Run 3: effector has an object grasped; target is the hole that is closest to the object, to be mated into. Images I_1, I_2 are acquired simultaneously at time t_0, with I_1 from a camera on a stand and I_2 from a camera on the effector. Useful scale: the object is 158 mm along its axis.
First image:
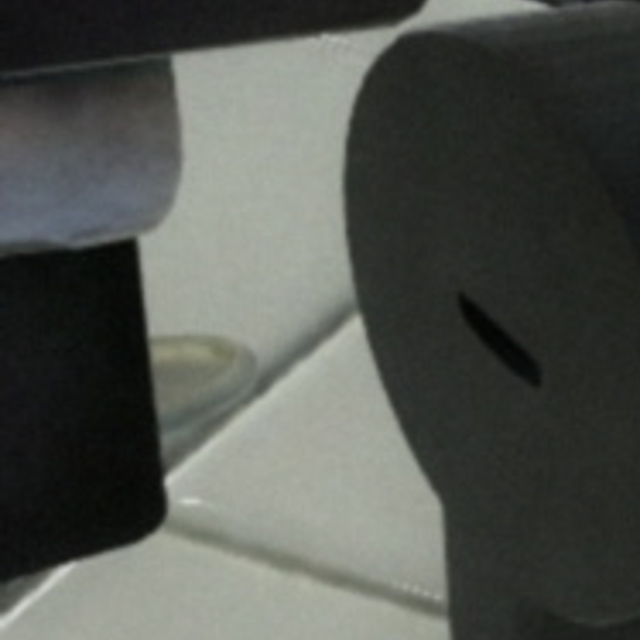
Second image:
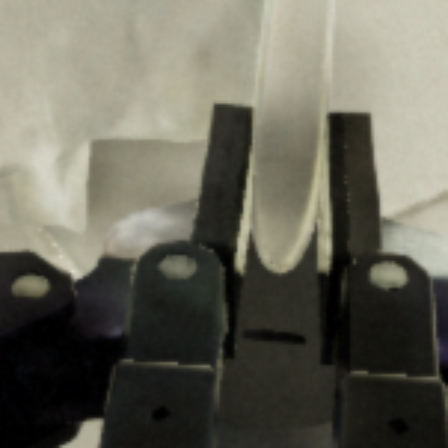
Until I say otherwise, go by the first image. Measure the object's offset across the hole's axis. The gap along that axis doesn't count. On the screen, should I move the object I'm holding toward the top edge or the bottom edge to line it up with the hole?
bottom

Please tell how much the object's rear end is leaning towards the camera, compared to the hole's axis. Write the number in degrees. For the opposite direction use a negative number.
-1.4

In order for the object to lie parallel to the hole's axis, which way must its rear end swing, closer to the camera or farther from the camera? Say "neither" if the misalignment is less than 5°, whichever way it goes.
neither

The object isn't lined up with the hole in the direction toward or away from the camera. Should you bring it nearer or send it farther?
Farther

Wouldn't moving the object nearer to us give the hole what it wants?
No
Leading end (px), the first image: [254, 359]
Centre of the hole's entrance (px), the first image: [498, 341]
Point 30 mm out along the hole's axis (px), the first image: [95, 449]
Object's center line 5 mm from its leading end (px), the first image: [180, 378]
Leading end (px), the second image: [277, 270]
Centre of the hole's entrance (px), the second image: [274, 336]
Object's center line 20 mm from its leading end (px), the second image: [285, 175]
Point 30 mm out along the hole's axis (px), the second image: [282, 206]
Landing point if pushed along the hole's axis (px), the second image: [272, 351]
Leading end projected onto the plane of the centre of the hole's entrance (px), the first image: [500, 298]
